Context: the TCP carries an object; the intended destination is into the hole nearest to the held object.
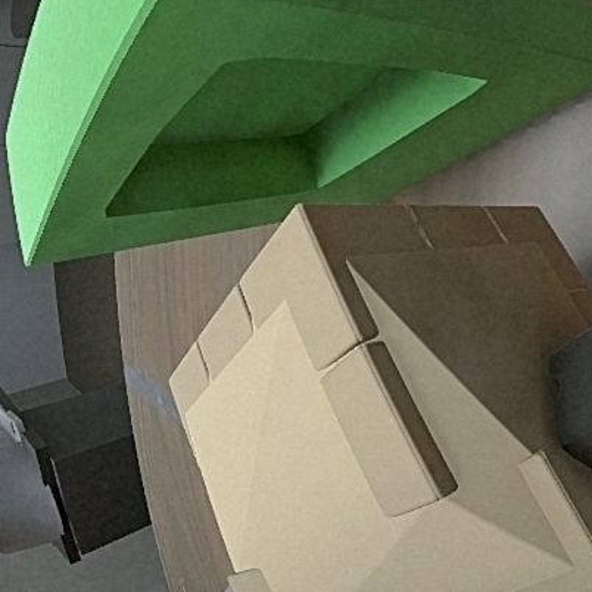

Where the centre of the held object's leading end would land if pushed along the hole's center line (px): (300, 144)
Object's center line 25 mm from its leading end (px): (413, 422)
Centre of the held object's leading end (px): (351, 295)
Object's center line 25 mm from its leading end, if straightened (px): (400, 424)
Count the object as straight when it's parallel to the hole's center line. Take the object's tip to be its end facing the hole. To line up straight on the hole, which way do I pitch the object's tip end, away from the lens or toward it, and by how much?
Toward the lens, 18°
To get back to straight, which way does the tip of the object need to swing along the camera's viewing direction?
Toward the camera
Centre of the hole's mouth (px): (288, 148)
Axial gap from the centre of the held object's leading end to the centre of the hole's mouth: 29 mm
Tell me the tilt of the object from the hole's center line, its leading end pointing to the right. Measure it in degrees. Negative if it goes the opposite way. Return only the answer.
-5
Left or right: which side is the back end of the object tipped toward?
Right
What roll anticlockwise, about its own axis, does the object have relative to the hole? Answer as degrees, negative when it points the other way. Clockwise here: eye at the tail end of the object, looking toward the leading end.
-2
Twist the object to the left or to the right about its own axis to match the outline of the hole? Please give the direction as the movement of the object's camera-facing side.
Left
